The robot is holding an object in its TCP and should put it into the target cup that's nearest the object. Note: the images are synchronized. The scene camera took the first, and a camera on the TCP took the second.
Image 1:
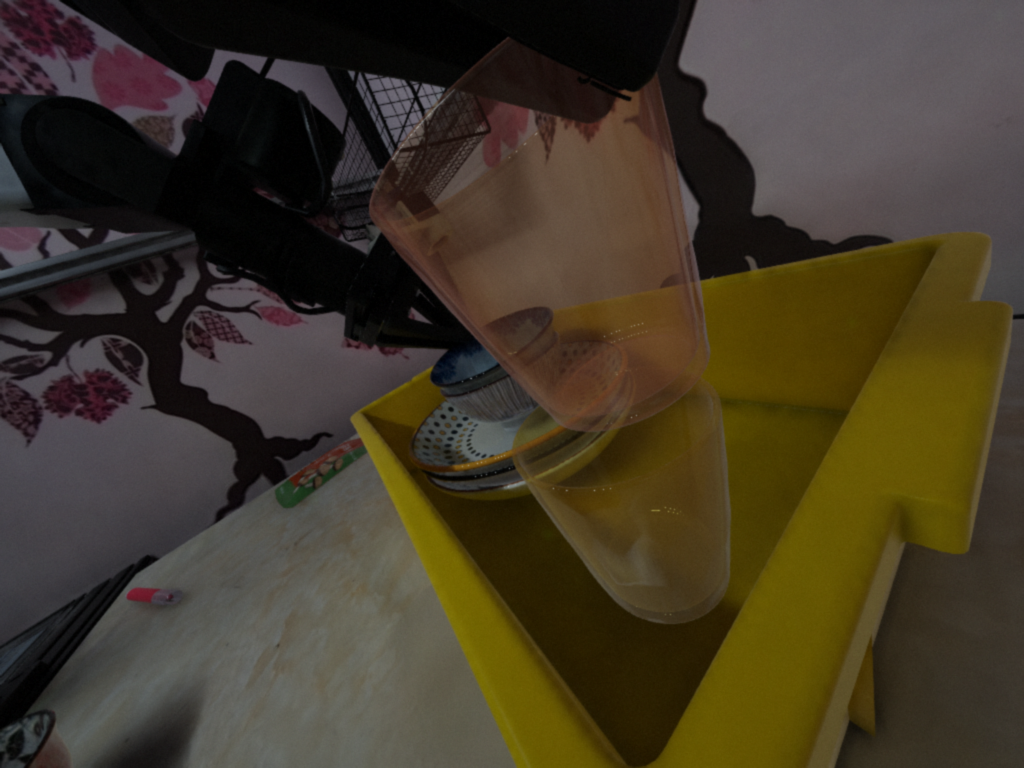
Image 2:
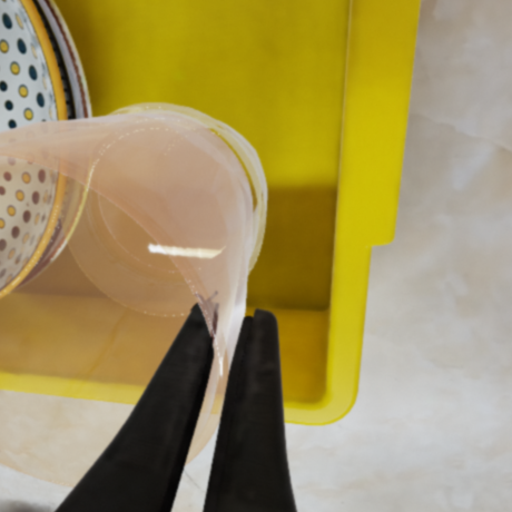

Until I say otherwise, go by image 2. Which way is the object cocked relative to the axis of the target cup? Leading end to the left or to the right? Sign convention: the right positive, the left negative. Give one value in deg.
+2

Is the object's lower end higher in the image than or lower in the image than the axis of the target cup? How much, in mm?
8 mm higher

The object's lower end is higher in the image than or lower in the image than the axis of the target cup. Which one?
Higher

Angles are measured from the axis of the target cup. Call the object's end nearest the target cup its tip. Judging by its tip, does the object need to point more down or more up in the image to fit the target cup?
down

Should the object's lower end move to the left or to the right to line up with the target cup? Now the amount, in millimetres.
9 mm left

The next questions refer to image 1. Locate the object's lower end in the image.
(621, 377)

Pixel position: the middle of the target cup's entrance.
(602, 415)

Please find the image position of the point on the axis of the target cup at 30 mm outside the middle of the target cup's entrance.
(577, 353)

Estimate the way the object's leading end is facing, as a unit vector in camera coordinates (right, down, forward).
[0.54, 0.76, 0.35]

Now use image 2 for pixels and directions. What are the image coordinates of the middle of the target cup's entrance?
(157, 218)

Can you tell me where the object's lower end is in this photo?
(167, 204)

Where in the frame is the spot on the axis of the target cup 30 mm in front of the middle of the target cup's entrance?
(129, 236)

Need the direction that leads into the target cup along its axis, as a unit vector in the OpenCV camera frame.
[0.23, -0.36, 0.90]

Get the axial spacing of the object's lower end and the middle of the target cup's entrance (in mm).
15

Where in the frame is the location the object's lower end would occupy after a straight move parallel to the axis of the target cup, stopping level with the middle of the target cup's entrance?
(178, 197)

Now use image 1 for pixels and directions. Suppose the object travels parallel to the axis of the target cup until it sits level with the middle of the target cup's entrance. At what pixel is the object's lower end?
(632, 408)
